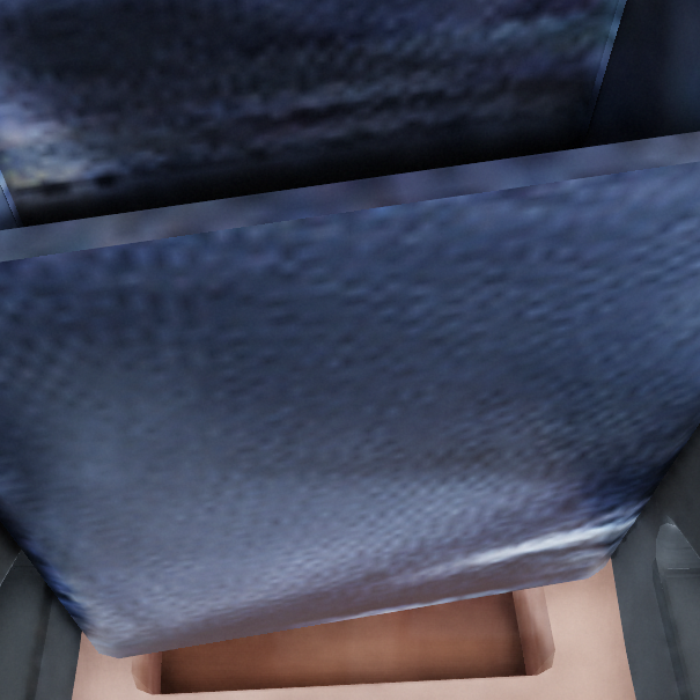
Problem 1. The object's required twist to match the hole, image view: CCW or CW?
CW

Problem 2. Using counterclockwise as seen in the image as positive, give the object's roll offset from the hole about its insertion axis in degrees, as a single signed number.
7

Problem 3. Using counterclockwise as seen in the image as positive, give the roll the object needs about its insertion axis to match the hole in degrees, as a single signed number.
-7

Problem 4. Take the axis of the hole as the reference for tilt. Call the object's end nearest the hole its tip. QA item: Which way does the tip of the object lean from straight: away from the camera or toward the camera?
The tip leans 3° toward the camera.

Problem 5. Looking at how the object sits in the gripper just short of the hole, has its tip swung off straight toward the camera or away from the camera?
Its tip has swung 3° toward the camera.

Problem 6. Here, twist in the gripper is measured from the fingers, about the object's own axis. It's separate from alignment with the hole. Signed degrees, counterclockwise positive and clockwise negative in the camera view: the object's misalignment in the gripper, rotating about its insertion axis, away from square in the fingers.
9°

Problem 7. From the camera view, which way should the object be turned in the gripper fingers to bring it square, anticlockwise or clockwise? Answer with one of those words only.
clockwise

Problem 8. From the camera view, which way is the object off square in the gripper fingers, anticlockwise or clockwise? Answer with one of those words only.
anticlockwise
